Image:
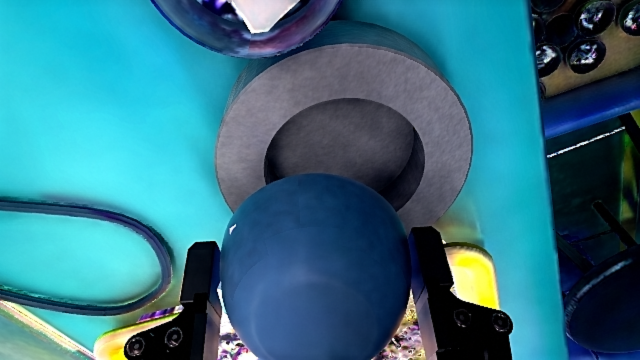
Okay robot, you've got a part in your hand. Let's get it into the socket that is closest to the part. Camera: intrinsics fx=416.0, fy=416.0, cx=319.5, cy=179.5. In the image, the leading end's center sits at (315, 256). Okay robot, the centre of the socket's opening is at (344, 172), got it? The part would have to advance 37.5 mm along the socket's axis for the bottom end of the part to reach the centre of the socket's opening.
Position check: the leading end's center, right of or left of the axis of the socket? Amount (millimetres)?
13.8 mm left
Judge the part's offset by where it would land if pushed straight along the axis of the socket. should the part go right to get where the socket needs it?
yes
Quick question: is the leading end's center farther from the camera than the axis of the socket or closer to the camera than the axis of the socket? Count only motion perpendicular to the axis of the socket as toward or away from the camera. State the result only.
Farther
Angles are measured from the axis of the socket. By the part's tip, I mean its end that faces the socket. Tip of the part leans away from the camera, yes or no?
Yes
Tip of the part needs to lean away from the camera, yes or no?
No
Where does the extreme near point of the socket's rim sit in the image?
(339, 98)
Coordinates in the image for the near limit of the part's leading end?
(304, 173)
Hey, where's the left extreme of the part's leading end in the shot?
(223, 266)
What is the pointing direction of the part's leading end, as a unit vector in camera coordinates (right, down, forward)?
[-0.03, -0.42, 0.91]
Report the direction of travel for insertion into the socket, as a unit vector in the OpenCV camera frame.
[-0.05, -0.59, 0.80]
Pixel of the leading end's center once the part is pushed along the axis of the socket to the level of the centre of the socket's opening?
(311, 188)
